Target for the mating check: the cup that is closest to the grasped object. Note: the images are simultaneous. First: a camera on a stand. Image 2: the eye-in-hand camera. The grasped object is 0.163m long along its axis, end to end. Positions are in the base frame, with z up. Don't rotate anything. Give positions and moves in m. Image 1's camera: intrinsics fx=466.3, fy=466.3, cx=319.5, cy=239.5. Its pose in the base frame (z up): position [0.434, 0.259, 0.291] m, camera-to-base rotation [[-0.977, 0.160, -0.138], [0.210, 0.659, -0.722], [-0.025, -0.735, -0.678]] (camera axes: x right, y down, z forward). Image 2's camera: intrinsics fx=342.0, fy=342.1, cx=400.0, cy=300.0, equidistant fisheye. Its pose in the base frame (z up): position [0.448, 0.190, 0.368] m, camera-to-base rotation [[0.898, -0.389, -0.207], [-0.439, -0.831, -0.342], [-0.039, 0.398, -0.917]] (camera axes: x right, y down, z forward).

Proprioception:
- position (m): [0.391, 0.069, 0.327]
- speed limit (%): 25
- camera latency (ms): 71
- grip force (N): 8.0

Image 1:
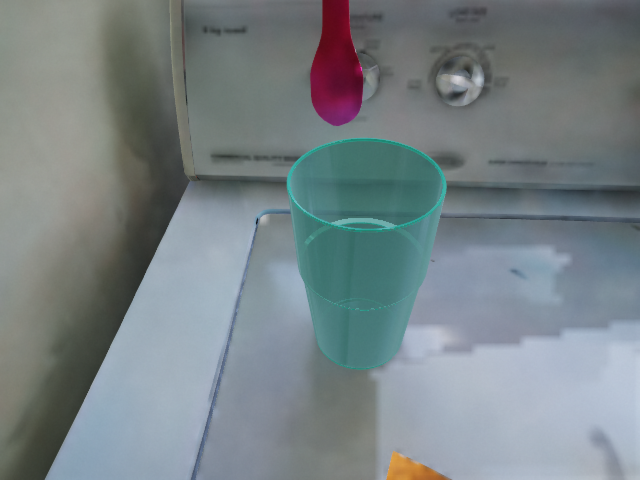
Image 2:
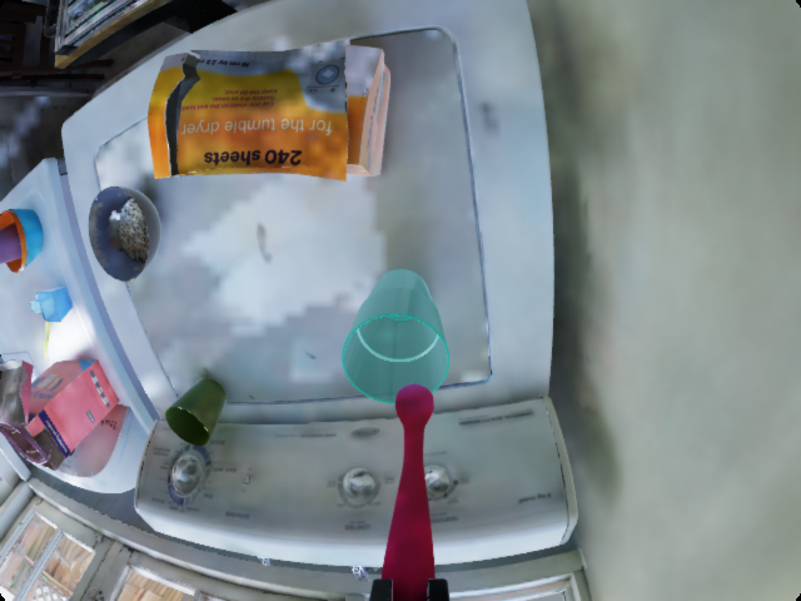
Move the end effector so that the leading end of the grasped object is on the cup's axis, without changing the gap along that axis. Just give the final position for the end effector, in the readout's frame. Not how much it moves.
[0.375, 0.072, 0.327]
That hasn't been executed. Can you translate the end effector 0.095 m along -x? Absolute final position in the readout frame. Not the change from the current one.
[0.296, 0.069, 0.327]
